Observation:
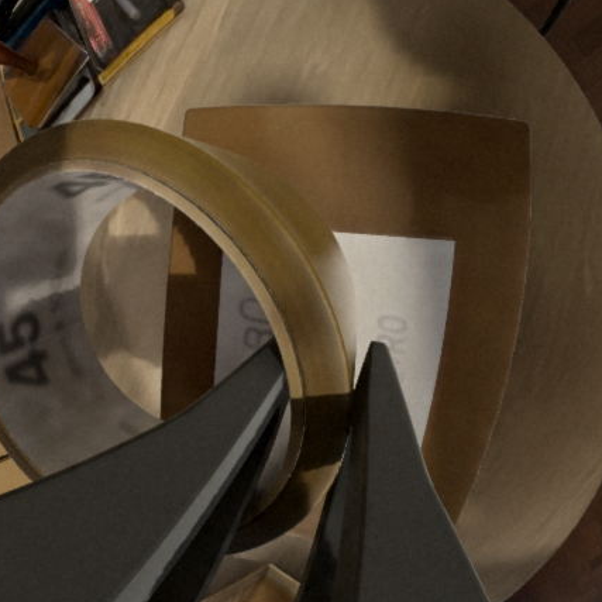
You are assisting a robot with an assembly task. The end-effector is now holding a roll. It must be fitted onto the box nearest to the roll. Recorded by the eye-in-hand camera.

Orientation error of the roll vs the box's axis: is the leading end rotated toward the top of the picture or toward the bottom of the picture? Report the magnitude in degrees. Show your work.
Leading end at [185, 317]
30 mm back along its center line: [125, 355]
If it were straight, that would be at [114, 340]
The difference has a component of 13.6 px toward the bottom of the picture
At about 4.44 px/mm, that's 13.6 / 4.44 = 3.1 mm
Its back end leans asin(3.1 / 30) = 6° that way, so its leading end points toward the top of the picture
Final answer: 6° up
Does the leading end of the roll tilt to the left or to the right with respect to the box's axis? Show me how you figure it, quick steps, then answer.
Leading end at [185, 317]
30 mm back along its center line: [125, 355]
If it were straight, that would be at [114, 340]
The difference has a component of 9.6 px to the right
At about 3.6 px/mm, that's 9.6 / 3.6 = 2.7 mm
Its back end leans asin(2.7 / 30) = 5° that way, so its leading end points to the left
Final answer: Left
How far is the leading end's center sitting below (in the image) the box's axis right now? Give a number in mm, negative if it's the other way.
-13.5
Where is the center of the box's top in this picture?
[322, 360]
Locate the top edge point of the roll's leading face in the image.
[178, 146]
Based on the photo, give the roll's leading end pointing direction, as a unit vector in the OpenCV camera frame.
[0.27, -0.06, 0.96]
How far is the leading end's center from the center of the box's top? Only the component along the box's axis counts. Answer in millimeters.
15.5 mm
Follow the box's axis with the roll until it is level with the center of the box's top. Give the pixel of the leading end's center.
[210, 308]
